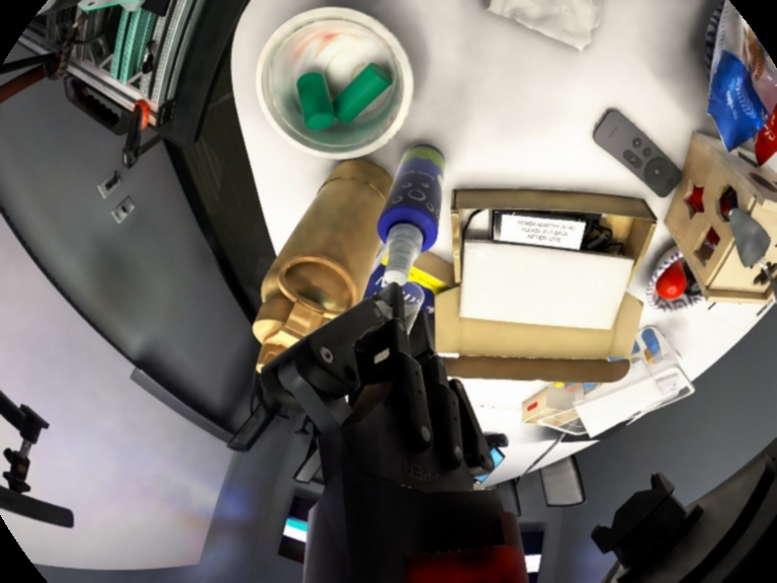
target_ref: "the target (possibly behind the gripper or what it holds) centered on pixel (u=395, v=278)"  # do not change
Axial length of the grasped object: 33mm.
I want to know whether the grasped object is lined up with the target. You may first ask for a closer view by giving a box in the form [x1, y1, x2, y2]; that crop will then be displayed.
[360, 230, 470, 340]
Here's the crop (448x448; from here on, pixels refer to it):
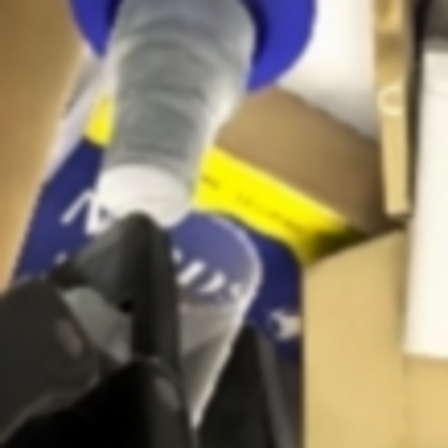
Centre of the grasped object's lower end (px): (178,255)
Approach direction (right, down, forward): [0.20, -0.75, 0.63]
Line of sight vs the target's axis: 49°
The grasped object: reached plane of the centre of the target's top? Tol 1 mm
No
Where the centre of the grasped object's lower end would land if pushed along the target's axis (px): (195,179)
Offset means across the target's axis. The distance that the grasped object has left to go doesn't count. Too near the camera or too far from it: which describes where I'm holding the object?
Too near the camera.
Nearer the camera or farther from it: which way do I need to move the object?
Farther from it.
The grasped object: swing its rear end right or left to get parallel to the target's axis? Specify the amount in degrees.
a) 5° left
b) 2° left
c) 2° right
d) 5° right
d
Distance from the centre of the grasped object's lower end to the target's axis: 11 mm
